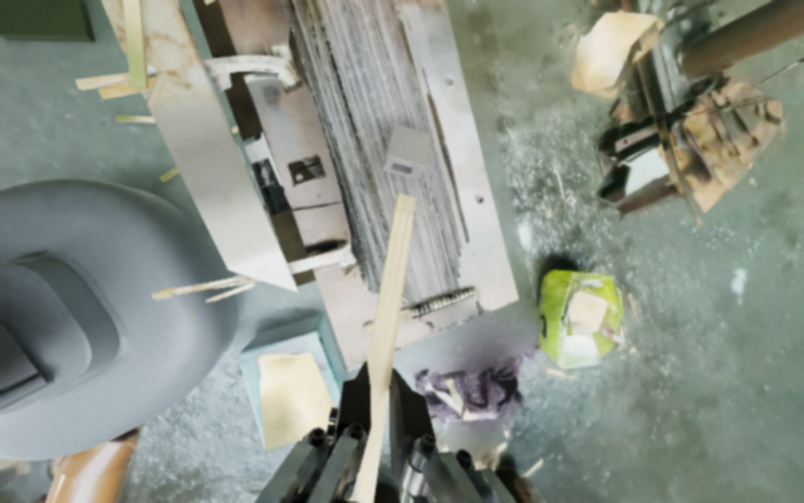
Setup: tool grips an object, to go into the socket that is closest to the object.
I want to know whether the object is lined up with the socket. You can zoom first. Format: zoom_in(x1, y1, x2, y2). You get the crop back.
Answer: zoom_in(330, 120, 510, 300)
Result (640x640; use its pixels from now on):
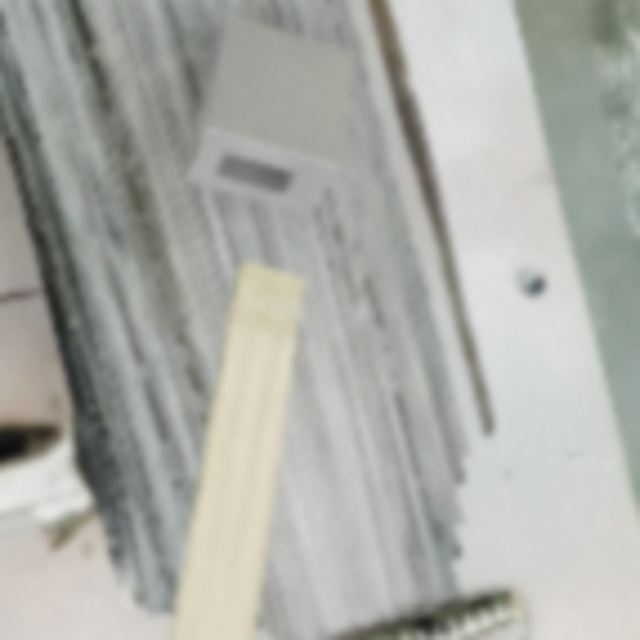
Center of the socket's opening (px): (254, 173)
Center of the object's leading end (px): (268, 276)
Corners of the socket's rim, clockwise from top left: (223, 152), (296, 173), (284, 194), (214, 174)
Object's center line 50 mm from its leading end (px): (237, 463)
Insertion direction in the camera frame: [0.15, -0.93, 0.32]
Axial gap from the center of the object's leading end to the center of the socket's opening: 35.5 mm
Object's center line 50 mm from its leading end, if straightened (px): (234, 484)
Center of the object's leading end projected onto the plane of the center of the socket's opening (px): (290, 145)
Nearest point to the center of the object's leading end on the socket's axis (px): (232, 299)
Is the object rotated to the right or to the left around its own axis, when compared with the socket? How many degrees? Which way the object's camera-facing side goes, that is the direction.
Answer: Can't tell exactly from this view: somewhere between 28° left and 3° right. A closer look or another angle would help.
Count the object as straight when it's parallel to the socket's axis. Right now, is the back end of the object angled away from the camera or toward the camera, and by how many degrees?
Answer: Toward the camera, 12 degrees
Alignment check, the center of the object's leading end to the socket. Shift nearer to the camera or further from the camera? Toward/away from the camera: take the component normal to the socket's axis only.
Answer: Further
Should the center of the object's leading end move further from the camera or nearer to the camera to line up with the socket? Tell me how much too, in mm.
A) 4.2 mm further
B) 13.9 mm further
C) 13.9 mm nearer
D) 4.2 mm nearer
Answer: B
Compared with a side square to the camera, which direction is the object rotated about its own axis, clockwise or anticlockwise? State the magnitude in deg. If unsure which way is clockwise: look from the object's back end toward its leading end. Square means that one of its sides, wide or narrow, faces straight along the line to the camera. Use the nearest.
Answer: Hard to tell from this view: somewhere between 15° clockwise and 16° anticlockwise. I'd look again from closer, or from another side.
